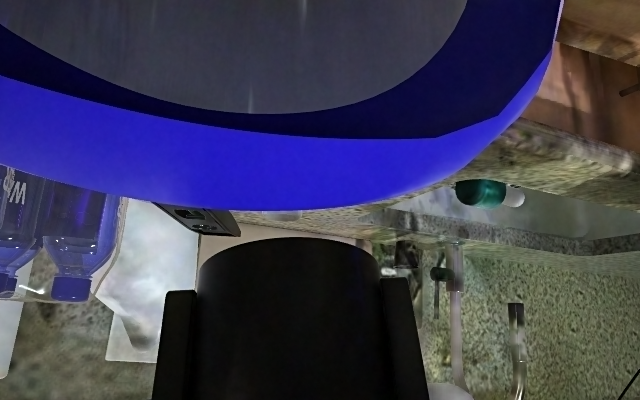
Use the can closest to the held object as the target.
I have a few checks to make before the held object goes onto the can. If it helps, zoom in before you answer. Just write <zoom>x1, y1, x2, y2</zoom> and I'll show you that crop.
<zoom>140, 120, 420, 400</zoom>
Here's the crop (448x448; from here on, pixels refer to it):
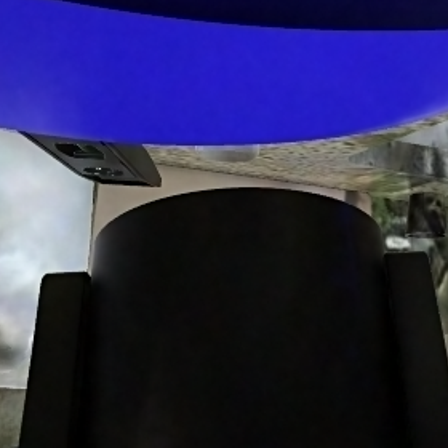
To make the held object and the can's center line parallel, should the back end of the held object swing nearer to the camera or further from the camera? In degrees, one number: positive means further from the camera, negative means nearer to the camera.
+16
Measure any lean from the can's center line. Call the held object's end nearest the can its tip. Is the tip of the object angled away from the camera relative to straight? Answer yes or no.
yes
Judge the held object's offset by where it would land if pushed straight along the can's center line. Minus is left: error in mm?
4 mm
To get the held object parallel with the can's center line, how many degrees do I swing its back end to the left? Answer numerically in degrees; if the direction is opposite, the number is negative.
+5
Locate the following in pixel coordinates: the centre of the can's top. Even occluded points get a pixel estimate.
[226, 156]
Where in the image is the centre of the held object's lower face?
[240, 250]
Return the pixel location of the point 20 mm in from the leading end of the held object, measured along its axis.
[243, 363]
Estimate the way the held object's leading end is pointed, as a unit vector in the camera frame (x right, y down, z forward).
[-0.06, -0.85, 0.52]
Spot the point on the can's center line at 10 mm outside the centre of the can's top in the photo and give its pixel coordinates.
[222, 210]
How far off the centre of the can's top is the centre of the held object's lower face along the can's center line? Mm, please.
17 mm
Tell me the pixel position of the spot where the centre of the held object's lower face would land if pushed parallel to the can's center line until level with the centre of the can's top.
[246, 158]
